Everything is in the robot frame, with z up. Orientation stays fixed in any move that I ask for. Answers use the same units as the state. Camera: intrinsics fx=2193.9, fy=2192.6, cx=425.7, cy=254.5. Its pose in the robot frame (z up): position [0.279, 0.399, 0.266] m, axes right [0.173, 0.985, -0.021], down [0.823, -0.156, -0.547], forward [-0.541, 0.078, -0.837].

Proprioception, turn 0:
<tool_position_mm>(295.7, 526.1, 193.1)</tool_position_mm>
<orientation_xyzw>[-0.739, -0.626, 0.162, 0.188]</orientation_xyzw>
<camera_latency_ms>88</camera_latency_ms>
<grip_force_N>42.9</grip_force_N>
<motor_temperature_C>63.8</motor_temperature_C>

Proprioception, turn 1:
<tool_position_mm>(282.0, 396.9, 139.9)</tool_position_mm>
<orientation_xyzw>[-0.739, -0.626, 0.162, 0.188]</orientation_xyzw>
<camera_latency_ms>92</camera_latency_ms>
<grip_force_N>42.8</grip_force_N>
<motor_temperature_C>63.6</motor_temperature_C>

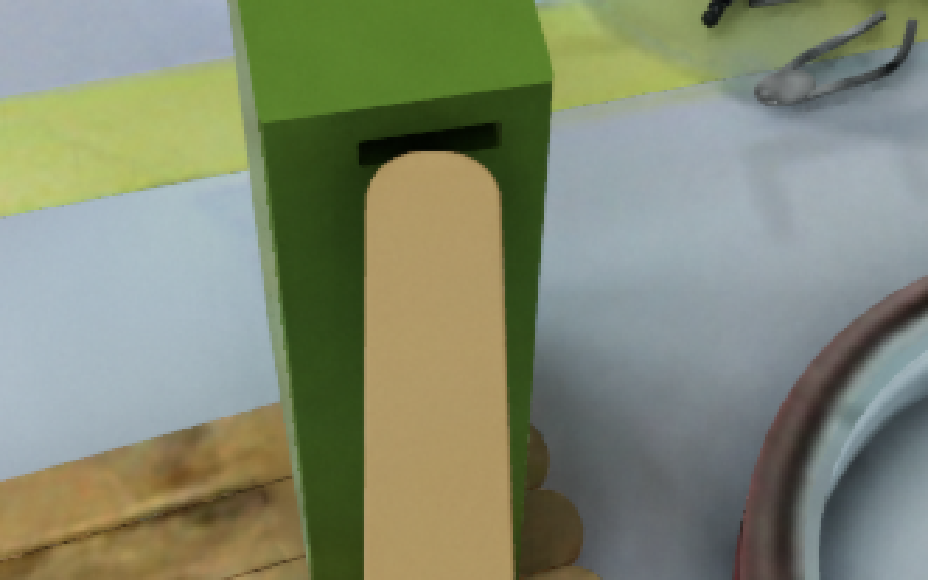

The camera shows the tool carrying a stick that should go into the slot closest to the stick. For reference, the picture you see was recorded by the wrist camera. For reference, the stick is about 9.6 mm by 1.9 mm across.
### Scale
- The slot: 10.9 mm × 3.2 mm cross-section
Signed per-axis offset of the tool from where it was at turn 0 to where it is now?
(-13.7, -129.2, -53.2)
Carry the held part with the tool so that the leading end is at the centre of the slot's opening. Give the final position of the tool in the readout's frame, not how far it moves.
(277.8, 397.4, 135.8)
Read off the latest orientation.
[-0.739, -0.626, 0.162, 0.188]
